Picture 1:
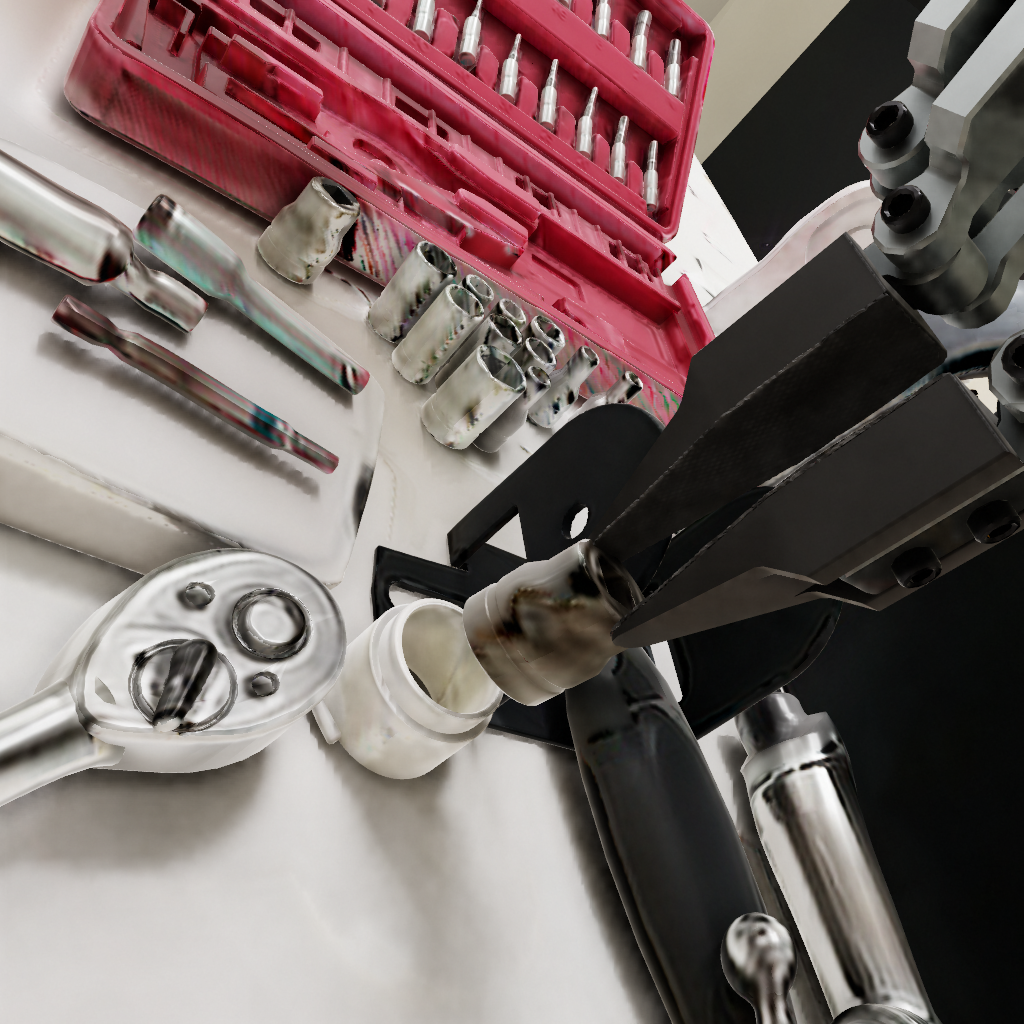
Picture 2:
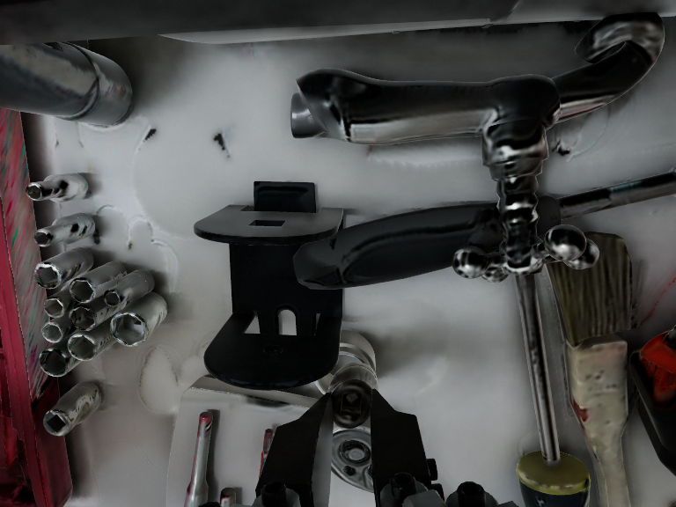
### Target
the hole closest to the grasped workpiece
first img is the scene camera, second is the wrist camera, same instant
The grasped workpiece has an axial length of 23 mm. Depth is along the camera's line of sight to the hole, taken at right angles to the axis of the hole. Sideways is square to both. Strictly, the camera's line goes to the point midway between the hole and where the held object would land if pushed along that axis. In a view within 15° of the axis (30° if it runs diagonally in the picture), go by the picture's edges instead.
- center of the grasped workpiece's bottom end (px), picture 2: (353, 386)
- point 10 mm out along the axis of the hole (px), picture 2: (342, 389)
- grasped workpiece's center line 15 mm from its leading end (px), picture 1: (574, 608)
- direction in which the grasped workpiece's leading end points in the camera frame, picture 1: [-0.75, 0.52, 0.41]
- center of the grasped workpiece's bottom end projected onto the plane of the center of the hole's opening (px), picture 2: (354, 373)

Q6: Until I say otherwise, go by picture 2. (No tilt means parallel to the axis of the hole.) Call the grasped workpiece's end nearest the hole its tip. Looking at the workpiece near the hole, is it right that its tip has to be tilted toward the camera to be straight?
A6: Yes
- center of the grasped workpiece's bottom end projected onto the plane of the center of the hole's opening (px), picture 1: (464, 683)
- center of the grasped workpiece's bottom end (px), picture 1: (502, 651)
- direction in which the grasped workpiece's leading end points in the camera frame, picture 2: [0.06, -0.05, 1.00]
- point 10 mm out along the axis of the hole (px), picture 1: (487, 627)

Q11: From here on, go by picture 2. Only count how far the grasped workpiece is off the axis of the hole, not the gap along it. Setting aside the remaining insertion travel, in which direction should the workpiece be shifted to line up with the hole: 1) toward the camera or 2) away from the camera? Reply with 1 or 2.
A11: 2

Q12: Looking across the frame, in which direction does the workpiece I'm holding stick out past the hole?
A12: To the right.

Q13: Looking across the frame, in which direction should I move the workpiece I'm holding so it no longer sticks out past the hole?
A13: To the left.
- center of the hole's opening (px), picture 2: (343, 376)
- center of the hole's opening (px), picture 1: (452, 657)

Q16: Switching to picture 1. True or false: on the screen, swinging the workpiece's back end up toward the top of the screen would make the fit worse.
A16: False

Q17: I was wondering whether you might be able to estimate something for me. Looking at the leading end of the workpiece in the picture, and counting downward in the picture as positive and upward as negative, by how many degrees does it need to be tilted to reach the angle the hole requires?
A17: +8°
